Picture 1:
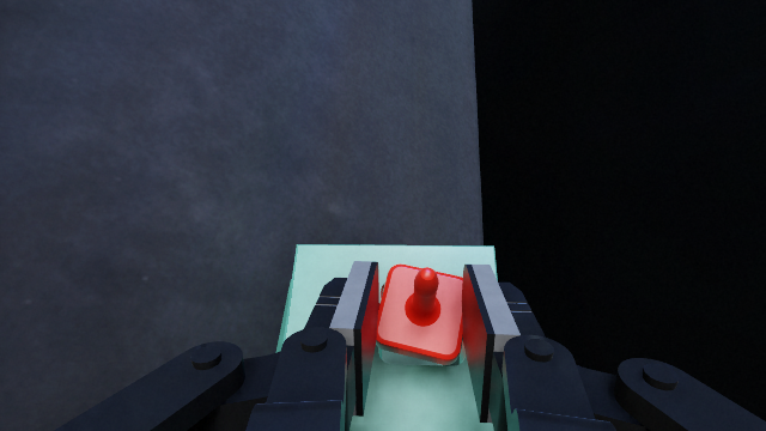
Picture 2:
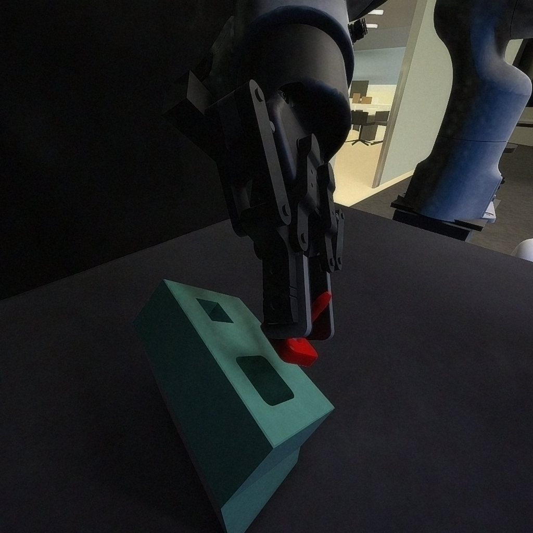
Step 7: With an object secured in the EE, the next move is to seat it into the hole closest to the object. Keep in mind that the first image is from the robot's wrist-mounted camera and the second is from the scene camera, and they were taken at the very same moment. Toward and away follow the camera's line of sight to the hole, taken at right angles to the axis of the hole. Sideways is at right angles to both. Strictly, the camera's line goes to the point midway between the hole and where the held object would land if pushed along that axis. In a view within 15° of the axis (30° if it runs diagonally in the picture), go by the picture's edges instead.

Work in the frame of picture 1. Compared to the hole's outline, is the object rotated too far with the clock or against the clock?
with
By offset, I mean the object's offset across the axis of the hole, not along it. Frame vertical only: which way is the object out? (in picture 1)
Toward the bottom
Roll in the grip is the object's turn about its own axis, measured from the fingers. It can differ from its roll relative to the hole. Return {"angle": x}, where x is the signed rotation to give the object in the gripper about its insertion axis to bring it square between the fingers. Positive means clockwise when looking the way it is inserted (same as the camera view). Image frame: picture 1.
{"angle": -11}
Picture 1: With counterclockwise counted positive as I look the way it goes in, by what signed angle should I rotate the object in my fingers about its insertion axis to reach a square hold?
11°
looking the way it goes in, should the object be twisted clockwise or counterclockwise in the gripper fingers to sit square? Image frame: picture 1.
counterclockwise
